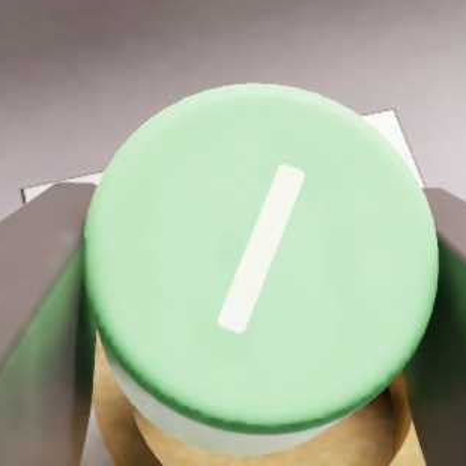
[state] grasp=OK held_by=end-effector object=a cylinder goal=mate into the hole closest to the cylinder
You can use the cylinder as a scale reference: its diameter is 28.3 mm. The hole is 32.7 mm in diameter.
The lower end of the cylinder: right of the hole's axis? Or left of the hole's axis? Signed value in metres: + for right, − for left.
-0.0043
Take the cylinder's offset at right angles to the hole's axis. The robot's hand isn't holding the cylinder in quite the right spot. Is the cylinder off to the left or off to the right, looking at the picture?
It's off to the left.
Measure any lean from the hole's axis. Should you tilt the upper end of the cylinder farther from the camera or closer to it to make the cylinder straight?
farther
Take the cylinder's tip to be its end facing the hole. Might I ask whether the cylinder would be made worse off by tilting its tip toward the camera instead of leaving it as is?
No
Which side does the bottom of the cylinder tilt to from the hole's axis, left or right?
Left
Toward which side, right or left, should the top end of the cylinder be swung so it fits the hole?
left
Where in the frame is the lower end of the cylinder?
[239, 310]
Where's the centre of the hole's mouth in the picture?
[272, 366]
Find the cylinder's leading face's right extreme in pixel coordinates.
[379, 335]
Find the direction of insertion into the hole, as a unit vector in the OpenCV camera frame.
[-0.01, 0.54, 0.84]
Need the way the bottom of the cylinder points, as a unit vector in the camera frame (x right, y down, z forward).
[-0.02, 0.34, 0.94]
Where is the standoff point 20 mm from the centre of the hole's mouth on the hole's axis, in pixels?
[285, 294]
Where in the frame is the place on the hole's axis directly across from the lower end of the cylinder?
[282, 312]
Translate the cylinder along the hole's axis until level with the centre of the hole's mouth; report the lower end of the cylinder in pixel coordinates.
[233, 364]
